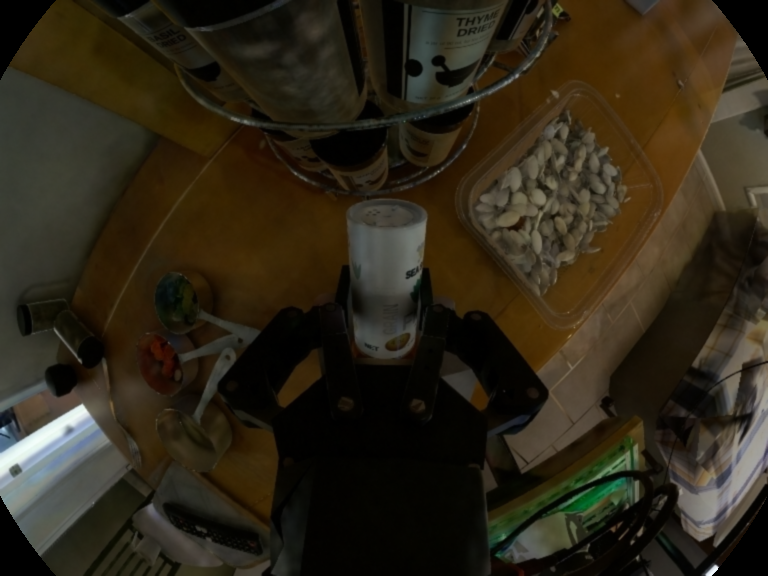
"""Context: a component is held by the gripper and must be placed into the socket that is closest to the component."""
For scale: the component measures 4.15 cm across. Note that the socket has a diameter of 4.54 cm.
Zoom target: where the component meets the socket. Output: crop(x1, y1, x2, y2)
crop(250, 140, 480, 370)
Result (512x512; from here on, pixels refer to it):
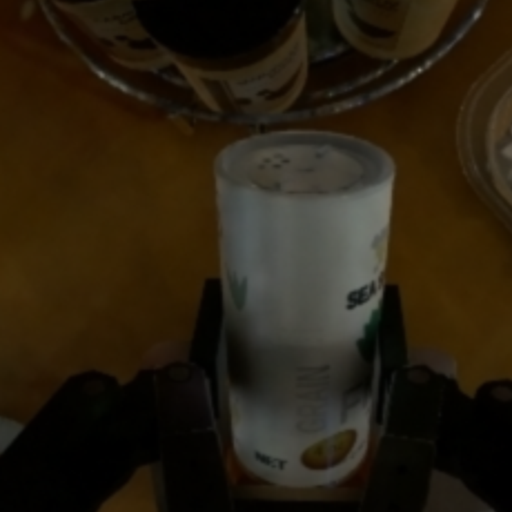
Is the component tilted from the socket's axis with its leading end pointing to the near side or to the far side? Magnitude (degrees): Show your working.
Leading end at [300, 442]
50 mm back along its center line: [302, 306]
If it were straight, that would be at [302, 299]
The difference has a component of 6.9 px to the near side
At about 1.91 px/mm, that's 6.9 / 1.91 = 3.6 mm
Its tail end leans asin(3.6 / 50) = 4° that way, so its leading end points to the far side
=> 4° to the far side
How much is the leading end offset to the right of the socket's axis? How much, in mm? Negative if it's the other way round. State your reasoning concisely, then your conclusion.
Leading end at [300, 442], socket at [301, 457]
Gap along the axis ≈ 1.6 mm
Pushed straight in, it lands at [300, 446]
Its miss has a component of 1.9 px left
Scale that way ≈ 3.29 px/mm
Offset = 1.9 / 3.29 = 0.6 mm
=> -0.6
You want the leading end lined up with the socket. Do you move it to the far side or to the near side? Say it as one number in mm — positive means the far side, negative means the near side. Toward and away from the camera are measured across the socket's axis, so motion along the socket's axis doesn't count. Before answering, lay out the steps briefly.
Leading end at [300, 442], socket at [301, 457]
Gap along the axis ≈ 1.6 mm
Pushed straight in, it lands at [300, 446]
Its miss has a component of 11.4 px to the far side
Scale that way ≈ 2.22 px/mm
Offset = 11.4 / 2.22 = 5.1 mm
=> -5.1
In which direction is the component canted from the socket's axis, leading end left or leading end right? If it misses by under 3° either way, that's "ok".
ok
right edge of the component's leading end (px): [368, 443]
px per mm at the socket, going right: 3.3
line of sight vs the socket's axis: 47°
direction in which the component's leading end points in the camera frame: [-0.01, 0.81, 0.59]
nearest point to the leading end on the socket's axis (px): [302, 453]
